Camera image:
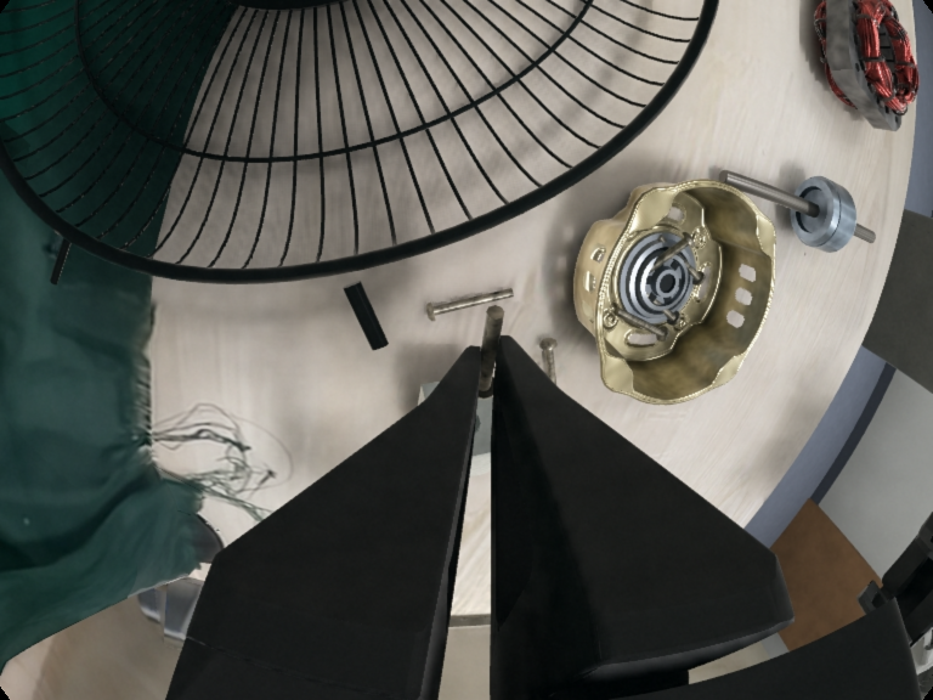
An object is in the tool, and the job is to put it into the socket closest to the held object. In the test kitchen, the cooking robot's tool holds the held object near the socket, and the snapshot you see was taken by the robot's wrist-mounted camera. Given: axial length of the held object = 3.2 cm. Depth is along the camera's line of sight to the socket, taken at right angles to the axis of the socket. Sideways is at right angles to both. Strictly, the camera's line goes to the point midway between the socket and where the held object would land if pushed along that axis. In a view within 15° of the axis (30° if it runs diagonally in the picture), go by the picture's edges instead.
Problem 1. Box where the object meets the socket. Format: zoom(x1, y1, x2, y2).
zoom(400, 320, 570, 490)
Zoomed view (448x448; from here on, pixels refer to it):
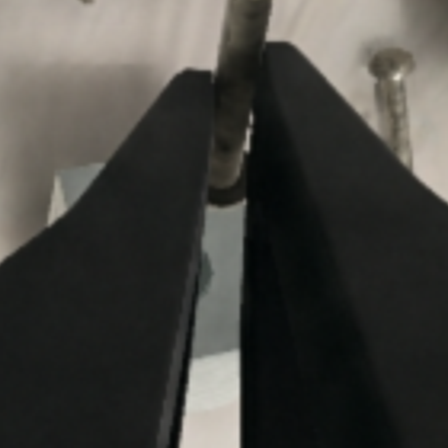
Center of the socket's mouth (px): [172, 271]
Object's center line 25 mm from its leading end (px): [243, 38]
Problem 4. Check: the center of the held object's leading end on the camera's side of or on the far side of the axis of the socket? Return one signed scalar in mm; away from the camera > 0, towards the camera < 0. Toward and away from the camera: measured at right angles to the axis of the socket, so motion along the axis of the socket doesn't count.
-3
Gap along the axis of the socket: 32 mm
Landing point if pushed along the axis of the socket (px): [165, 291]
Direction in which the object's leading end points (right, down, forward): [-0.05, 0.57, 0.82]
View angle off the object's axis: 29°
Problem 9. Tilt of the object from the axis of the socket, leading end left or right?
Right
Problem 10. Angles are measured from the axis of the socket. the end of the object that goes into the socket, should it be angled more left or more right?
left
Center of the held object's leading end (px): [218, 184]
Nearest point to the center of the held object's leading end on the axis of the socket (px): [227, 160]
